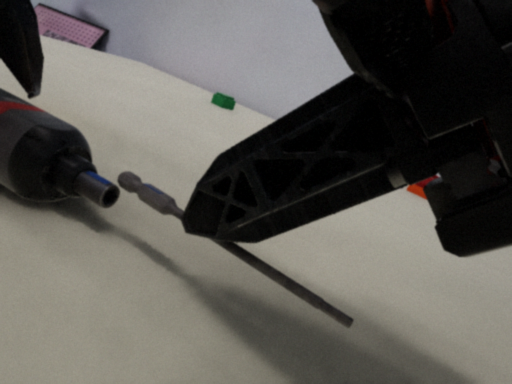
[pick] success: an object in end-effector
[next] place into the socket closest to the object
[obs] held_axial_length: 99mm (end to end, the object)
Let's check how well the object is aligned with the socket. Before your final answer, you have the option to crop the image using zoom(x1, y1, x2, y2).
zoom(70, 120, 200, 250)
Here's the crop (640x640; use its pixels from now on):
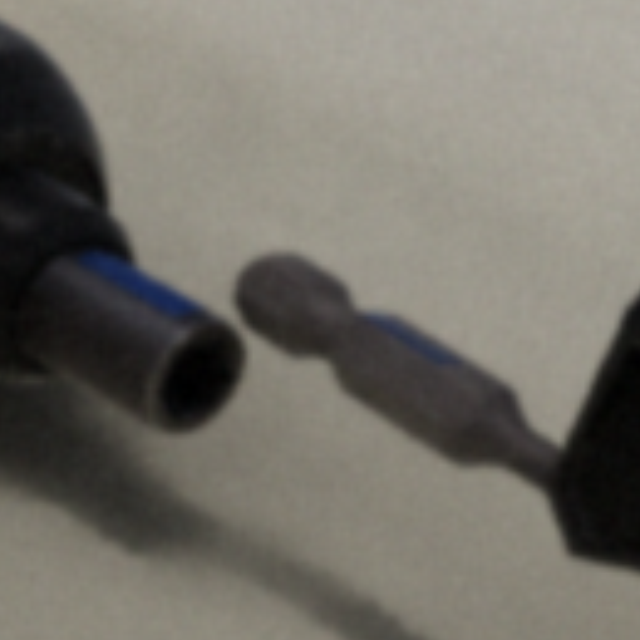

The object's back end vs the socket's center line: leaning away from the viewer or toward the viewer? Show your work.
If it were straight, the object would be seen about 53° from end-on
It's seen about 47° from end-on
Its back end leans 53 - 47 = 6° toward the viewer, so its leading end points away from the viewer
Final answer: Toward

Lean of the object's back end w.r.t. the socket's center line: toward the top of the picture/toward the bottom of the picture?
Down
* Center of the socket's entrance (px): [199, 379]
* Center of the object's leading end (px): [262, 284]
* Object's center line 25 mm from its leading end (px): [480, 423]
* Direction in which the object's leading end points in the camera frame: [-0.80, -0.43, 0.41]
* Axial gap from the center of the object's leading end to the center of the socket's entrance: 1.6 mm
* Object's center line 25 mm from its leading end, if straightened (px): [504, 418]
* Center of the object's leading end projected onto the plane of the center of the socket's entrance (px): [247, 275]
